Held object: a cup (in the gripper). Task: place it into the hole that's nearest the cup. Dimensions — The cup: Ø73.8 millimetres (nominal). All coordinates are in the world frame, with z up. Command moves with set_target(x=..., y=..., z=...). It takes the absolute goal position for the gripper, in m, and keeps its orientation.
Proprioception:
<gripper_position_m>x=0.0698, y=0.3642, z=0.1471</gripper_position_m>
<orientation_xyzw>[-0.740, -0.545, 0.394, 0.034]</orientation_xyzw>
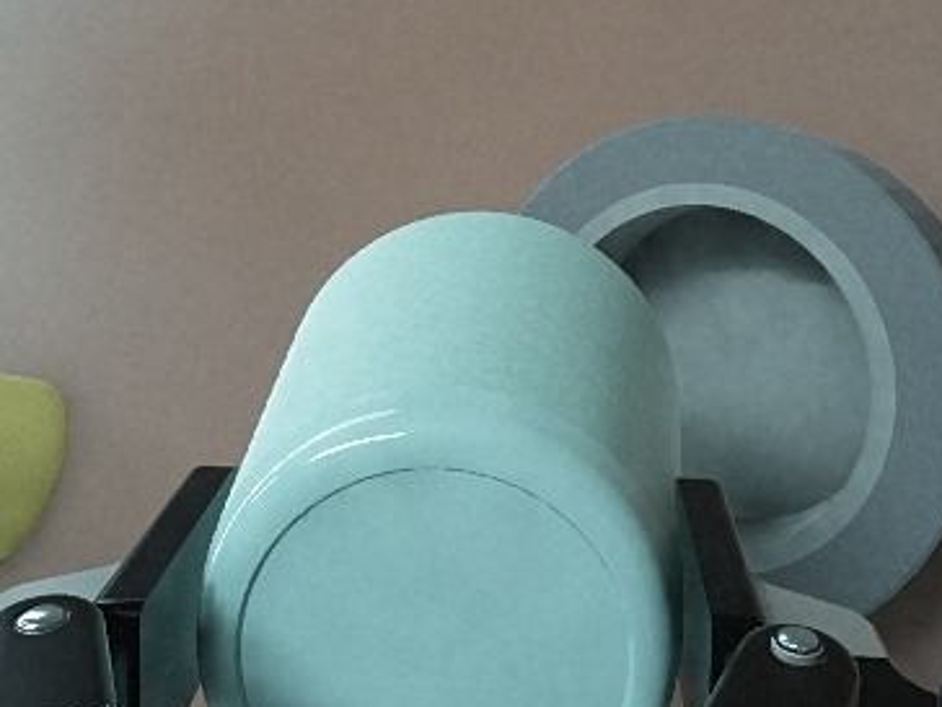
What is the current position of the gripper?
x=0.0698, y=0.3642, z=0.1471

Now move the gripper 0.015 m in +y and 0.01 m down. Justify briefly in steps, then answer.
Now at x=0.0698, y=0.3642, z=0.1471
Move by x=0.0000, y=0.0150, z=-0.0100
x: 0.0698 + 0.0000 = 0.0698
y: 0.3642 + 0.0150 = 0.3792
z: 0.1471 - 0.0100 = 0.1371
Answer: set_target(x=0.0698, y=0.3792, z=0.1371)
